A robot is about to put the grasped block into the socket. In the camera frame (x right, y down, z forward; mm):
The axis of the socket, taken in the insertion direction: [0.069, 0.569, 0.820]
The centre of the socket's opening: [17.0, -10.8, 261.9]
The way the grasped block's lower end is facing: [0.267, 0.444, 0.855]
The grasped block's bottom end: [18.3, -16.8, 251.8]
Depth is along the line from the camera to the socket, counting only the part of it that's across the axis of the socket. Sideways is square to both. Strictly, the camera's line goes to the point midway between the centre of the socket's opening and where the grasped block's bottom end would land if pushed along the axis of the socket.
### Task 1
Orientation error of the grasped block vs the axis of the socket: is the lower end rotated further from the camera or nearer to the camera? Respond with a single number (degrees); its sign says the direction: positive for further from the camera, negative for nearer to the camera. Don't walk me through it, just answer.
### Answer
7
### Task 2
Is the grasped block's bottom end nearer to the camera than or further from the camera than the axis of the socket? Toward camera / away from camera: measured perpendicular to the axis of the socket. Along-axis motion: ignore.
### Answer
nearer
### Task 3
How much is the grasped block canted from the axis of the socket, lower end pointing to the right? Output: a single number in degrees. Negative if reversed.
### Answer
11
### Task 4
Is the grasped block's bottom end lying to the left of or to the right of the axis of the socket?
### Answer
right
